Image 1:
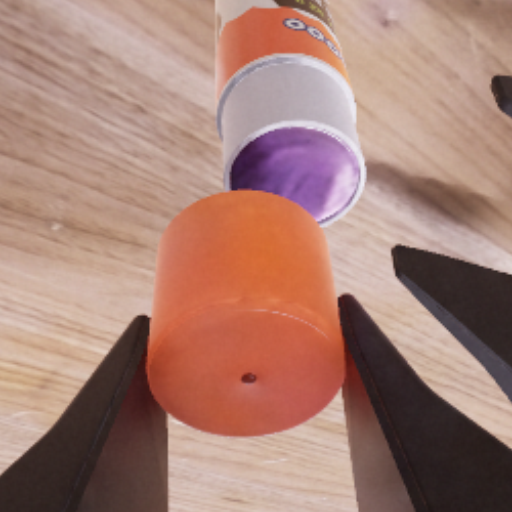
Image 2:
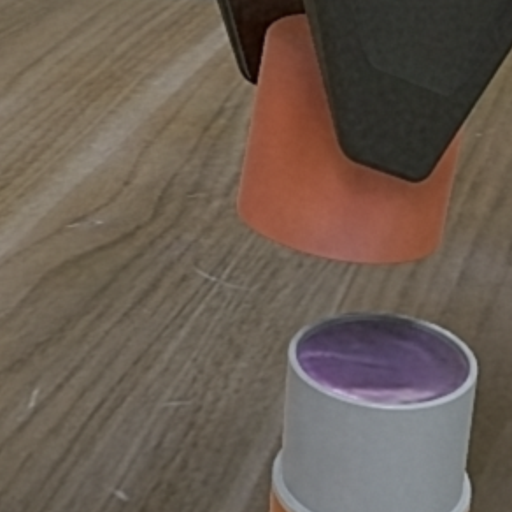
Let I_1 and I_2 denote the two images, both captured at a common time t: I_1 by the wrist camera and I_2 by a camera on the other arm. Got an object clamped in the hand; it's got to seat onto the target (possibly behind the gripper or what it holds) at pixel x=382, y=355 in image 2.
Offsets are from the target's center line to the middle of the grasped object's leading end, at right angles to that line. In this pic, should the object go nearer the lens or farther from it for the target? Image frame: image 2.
Nearer
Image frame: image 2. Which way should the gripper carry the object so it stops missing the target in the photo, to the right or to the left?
It should carry it to the right.
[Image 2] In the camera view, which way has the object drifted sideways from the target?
To the left
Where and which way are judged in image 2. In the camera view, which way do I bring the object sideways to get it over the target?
To the right
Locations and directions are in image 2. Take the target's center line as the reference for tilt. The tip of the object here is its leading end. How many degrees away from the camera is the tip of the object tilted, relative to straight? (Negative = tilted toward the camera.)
-3°
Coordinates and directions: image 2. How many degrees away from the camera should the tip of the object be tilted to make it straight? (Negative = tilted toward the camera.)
3°
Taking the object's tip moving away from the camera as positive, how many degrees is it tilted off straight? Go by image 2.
-3°
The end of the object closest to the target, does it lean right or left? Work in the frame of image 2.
It leans left.
